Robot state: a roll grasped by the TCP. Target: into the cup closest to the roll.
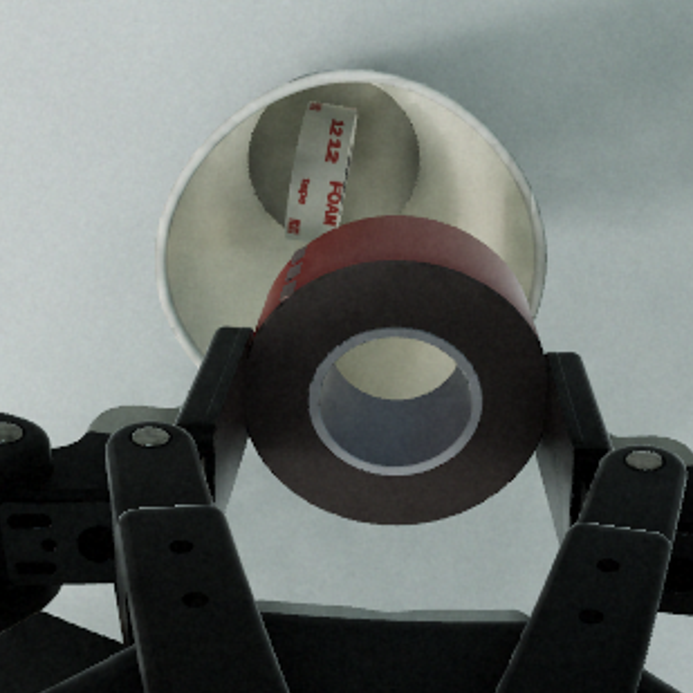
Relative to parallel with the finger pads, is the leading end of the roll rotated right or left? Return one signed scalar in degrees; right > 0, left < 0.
0.1
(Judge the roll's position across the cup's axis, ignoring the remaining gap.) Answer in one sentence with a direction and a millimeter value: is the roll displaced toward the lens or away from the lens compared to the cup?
It is displaced 6.9 mm away from the lens.
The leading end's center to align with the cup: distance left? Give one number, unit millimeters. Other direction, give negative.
5.0
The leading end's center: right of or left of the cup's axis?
right
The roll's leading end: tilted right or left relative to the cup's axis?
right
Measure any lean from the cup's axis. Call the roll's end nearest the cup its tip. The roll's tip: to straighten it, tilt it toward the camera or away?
Away, by 2.0°.
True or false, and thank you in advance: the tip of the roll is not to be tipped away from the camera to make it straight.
False
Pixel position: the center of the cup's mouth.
(353, 266)
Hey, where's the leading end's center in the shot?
(395, 341)
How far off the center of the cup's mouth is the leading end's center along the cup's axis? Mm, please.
31.9 mm
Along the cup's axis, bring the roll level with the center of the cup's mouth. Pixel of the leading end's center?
(381, 290)
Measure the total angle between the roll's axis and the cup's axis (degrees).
6.8°
